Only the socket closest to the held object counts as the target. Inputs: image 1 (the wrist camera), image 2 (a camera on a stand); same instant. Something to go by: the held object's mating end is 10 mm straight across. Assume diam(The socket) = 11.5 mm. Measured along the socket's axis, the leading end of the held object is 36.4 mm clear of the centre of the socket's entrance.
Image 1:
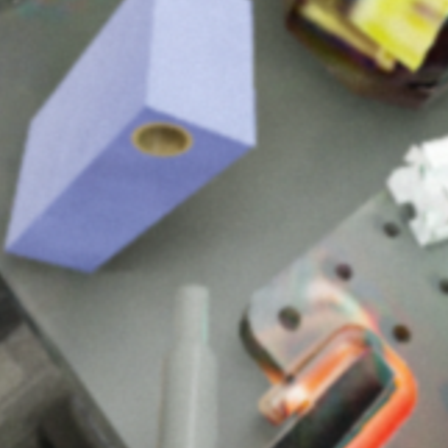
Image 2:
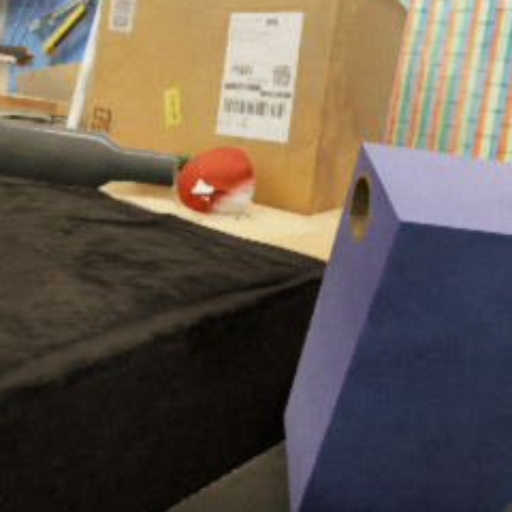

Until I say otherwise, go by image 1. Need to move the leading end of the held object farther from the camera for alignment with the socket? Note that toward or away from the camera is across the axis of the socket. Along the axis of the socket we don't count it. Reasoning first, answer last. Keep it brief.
Image 1: leading end at [193, 291], socket at [162, 140]
Image 2: leading end at [175, 170], socket at [359, 205]
Let g be the gap along the axis, d the offset away from image 1's camera, and s the offset to the right in image 1
s ≈ 8.1 mm
In image 1 it looks 29.0 mm out along the axis: 0.83 g + 0.55 d - 0.02 s = 29.0
In image 2 it looks -1.9 mm across the axis (down is positive): 1.0 d + 0.03 s = -1.9
Solving: g = 36.6 mm, d = -2.1 mm
Answer: yes

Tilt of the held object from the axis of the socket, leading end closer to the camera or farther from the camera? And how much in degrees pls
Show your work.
If it were straight, the held object would be seen about 69° from end-on
It's seen about 69° from end-on
Its rear end leans 69 - 69 = 0°
Answer: 0°

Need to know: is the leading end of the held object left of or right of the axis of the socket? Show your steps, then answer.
Leading end at [193, 291], socket at [162, 140]
Gap along the axis ≈ 36.4 mm
Pushed straight in, it lands at [198, 136]
Its miss has a component of 35.7 px right
Scale that way ≈ 4.39 px/mm
Offset = 35.7 / 4.39 = 8.1 mm
Answer: right

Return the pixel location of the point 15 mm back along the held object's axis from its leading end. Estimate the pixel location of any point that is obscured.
[189, 370]

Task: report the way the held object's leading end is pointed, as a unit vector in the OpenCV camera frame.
[0.03, -0.80, 0.60]

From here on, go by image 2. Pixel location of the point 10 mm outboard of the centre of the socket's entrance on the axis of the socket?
[310, 199]

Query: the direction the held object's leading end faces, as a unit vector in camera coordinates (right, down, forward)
[0.99, 0.14, 0.06]

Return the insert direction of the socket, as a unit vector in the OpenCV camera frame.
[0.99, 0.14, 0.08]

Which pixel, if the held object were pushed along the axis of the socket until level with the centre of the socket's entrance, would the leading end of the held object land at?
[374, 196]
